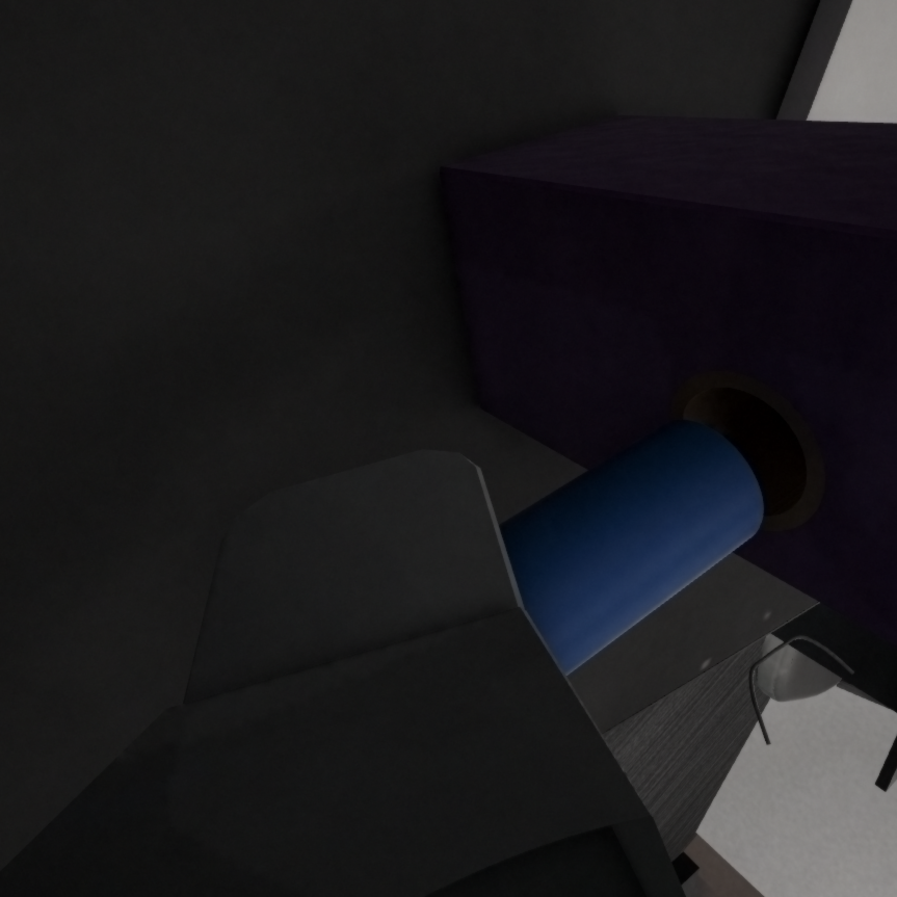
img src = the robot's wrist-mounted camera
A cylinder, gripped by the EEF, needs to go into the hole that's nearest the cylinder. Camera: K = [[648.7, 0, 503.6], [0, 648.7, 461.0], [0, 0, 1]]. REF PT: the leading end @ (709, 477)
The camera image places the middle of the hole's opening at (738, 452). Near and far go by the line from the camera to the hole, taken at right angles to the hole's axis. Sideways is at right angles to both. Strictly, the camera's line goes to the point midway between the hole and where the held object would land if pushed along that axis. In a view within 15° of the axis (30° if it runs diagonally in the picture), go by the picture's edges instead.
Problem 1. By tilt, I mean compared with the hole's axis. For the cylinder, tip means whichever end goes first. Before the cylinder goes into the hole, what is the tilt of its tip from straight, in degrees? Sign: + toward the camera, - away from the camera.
+5.0°
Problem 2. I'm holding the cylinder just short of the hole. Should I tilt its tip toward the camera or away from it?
Away from the camera.
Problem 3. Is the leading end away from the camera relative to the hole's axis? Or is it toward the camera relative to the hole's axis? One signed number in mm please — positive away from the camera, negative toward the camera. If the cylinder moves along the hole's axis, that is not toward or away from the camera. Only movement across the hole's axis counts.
-2.6
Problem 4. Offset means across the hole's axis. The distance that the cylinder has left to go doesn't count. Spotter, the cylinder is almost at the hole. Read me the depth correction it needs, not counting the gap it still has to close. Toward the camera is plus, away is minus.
-2.6 mm
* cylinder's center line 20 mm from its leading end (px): (567, 573)
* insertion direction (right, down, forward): [0.78, -0.44, 0.44]
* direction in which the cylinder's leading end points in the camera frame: [0.81, -0.46, 0.36]
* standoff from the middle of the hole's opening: 8.1 mm
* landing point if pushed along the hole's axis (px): (754, 445)
